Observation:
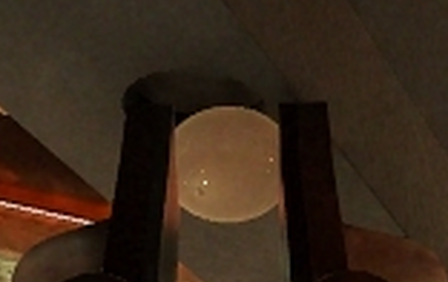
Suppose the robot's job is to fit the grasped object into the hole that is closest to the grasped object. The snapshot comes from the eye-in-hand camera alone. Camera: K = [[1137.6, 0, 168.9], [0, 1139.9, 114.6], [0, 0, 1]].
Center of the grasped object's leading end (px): [228, 148]
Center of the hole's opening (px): [194, 110]
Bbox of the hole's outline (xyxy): [121, 69, 267, 146]
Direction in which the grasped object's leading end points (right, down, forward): [0.06, -0.59, 0.81]
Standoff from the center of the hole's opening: 5.3 mm
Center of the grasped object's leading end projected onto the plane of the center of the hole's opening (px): [231, 118]
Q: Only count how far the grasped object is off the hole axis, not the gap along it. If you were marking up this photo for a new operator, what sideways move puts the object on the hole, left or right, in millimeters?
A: Left, 5.8 mm
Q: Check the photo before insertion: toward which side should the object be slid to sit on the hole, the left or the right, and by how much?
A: The left, 5.8 mm
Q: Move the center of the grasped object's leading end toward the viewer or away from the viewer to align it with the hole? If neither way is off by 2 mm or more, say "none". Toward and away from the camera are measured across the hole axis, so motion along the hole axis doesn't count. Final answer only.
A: none
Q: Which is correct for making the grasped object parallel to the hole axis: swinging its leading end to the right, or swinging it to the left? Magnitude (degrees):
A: 2° right
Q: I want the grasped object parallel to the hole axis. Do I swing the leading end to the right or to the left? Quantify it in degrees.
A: 2° right
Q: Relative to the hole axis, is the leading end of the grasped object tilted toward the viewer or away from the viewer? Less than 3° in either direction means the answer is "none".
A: Away
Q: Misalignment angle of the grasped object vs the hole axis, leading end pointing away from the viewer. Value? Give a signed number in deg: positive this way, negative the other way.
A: 23
